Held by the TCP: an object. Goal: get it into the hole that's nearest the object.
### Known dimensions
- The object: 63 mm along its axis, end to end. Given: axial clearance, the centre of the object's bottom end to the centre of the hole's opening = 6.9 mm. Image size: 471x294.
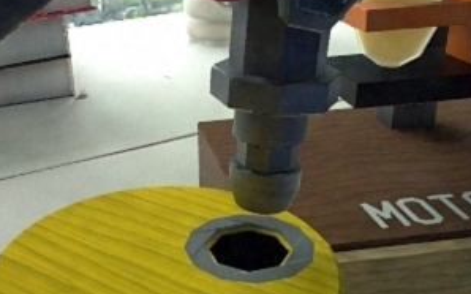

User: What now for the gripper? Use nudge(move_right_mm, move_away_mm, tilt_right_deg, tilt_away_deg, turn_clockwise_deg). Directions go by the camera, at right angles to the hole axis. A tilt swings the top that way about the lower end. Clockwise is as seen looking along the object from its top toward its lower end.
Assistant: nudge(-2.0, -3.1, -4, -2, 0)
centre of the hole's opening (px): (248, 245)
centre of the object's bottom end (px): (261, 203)
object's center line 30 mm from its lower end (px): (280, 29)
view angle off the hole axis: 58°
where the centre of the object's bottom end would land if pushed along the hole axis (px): (260, 236)
